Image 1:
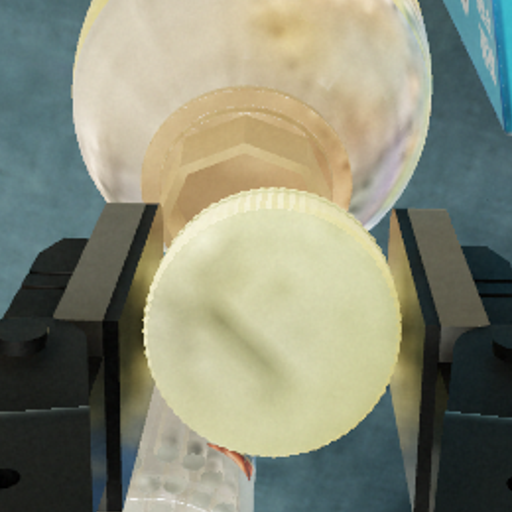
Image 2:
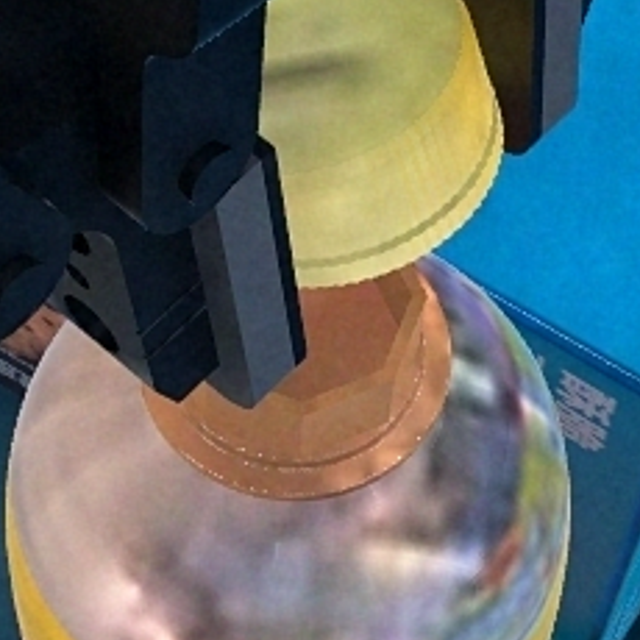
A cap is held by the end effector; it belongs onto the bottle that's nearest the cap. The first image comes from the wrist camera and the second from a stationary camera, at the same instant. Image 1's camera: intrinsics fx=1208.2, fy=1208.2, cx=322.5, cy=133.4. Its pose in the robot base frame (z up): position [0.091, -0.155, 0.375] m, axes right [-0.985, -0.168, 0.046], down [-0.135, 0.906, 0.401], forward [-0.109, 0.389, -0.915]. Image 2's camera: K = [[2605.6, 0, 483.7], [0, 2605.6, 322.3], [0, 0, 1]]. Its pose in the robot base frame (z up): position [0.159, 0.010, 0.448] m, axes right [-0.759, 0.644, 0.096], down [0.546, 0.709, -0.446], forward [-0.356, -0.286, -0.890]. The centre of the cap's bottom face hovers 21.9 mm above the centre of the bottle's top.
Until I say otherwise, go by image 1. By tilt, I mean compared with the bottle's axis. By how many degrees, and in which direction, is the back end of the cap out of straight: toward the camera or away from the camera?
20°, toward the camera

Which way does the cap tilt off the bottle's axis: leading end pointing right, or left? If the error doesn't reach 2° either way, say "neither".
neither

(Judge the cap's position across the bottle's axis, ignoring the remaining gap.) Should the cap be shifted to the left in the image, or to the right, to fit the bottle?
It should be shifted to the left.

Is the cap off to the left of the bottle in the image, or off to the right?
It's off to the right.
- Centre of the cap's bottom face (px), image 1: (274,308)
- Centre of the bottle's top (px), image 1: (244,225)
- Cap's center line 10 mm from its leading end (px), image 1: (274,326)
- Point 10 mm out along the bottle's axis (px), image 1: (243,260)
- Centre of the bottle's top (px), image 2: (298,297)
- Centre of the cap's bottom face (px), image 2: (337,159)
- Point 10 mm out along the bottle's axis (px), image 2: (301,249)
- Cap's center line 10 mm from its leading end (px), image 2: (312,81)
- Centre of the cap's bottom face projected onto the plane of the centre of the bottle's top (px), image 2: (326,272)
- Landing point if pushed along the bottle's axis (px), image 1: (272,225)
